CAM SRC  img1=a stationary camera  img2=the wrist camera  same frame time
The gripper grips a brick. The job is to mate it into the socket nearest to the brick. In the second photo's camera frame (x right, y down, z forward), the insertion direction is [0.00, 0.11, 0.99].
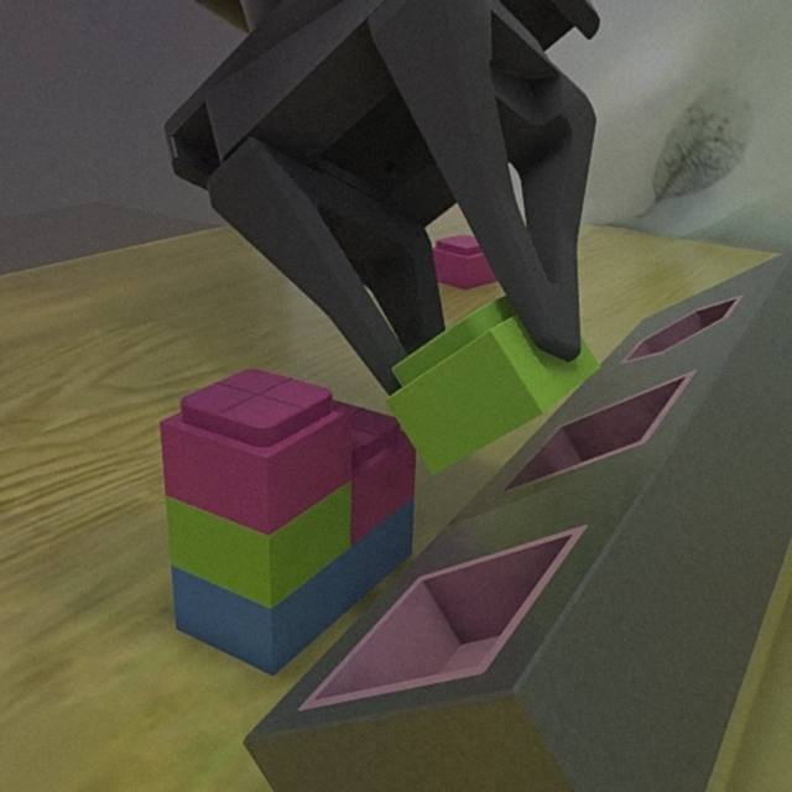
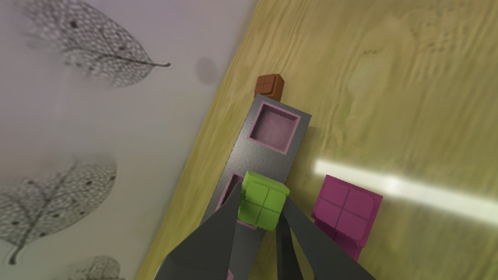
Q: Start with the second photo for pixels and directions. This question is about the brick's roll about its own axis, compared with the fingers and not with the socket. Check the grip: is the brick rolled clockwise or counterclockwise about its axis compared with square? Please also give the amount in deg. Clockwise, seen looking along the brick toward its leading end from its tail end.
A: clockwise, 8.8°
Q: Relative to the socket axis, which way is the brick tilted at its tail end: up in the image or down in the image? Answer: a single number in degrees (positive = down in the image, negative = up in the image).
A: 5.7
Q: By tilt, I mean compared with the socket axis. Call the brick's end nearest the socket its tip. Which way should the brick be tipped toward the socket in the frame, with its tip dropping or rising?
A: dropping
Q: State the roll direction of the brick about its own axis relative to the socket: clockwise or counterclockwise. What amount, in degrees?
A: counterclockwise, 1.5°
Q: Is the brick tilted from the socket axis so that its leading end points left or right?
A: left
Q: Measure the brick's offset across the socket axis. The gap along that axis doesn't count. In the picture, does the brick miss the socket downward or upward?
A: It misses upward in the picture.
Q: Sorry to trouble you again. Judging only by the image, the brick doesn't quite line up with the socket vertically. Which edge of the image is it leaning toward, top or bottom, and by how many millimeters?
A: Top, 7 mm
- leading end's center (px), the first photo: [517, 420]
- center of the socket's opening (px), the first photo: [595, 433]
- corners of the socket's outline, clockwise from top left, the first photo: [561, 427], [686, 375], [639, 441], [502, 492]
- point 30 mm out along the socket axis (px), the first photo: [528, 317]
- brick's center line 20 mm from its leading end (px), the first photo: [468, 343]
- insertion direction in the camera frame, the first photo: [0.51, 0.86, 0.08]
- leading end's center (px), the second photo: [258, 194]
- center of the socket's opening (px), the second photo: [243, 199]
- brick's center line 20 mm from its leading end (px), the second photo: [261, 204]
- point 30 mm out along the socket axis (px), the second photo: [242, 210]
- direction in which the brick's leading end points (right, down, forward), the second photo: [-0.05, 0.01, 1.00]
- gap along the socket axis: 12 mm
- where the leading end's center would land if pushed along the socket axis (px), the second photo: [257, 191]
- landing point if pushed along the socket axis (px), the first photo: [545, 467]
